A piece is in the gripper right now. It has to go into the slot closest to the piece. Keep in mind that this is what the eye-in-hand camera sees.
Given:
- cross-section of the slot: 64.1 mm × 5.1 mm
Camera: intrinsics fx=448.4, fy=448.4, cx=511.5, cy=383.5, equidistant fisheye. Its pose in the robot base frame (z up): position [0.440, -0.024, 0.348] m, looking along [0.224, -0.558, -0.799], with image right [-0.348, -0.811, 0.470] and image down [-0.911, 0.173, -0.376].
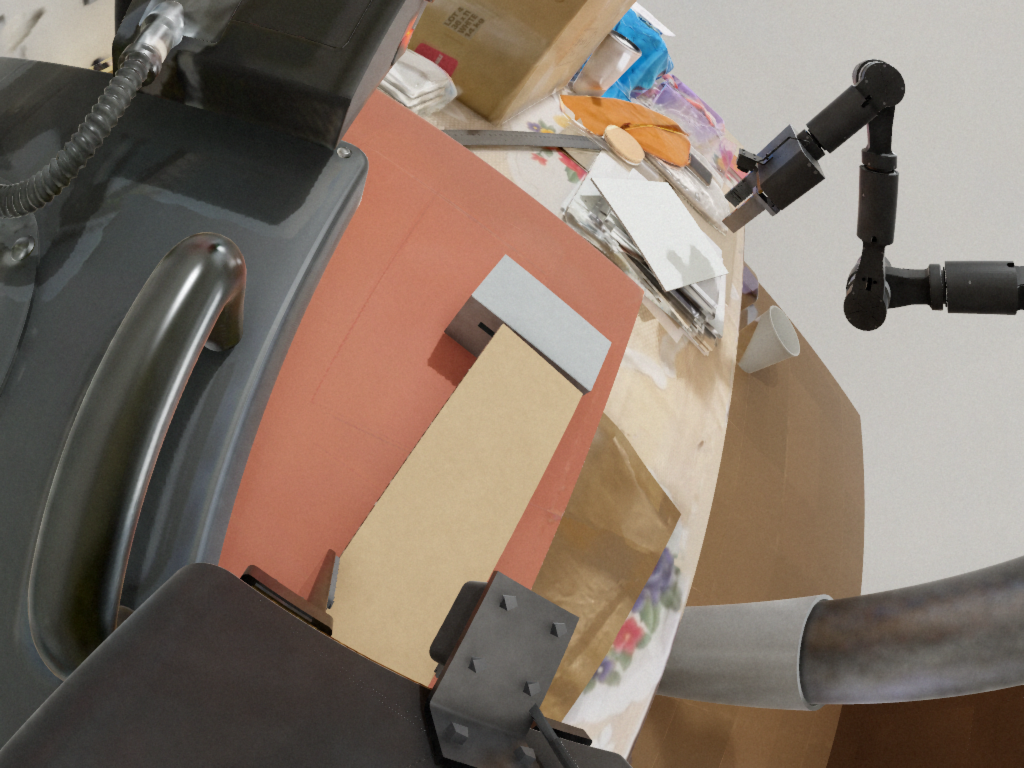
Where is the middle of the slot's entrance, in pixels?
[519, 355]

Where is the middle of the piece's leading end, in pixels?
[543, 360]

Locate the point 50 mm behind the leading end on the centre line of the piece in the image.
[503, 427]

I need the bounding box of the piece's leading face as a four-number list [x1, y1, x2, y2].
[500, 323, 583, 395]

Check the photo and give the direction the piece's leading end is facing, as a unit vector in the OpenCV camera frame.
[0.44, -0.70, 0.56]

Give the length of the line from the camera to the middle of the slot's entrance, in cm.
27.7 cm

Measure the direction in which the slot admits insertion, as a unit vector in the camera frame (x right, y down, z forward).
[0.42, -0.70, 0.58]

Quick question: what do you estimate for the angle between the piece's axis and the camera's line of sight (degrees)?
51°

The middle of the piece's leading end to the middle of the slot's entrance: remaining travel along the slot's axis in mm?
11 mm

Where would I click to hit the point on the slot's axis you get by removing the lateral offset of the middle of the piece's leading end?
[512, 368]

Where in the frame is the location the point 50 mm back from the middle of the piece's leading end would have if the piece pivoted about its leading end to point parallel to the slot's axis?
[505, 427]

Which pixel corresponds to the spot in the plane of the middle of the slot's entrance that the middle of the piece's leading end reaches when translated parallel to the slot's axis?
[550, 347]

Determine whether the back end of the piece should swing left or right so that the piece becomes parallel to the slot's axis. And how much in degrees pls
Right, 1°

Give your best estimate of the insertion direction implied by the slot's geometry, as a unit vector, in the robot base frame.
[0.62, -0.78, 0.00]

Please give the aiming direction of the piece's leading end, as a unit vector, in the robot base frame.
[0.61, -0.79, 0.02]

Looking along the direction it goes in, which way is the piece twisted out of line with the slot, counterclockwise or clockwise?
It's twisted 3° clockwise out of line.

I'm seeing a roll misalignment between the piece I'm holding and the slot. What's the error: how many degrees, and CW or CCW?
3° CW

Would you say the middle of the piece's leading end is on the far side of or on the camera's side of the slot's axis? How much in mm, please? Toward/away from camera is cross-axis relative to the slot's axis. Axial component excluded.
Camera's side, 21 mm

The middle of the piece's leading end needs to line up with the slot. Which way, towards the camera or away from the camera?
Away

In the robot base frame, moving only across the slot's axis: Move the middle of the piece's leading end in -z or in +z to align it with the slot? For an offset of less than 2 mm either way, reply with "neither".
-z

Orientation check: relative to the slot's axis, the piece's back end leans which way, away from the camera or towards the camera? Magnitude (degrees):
Away, 1°
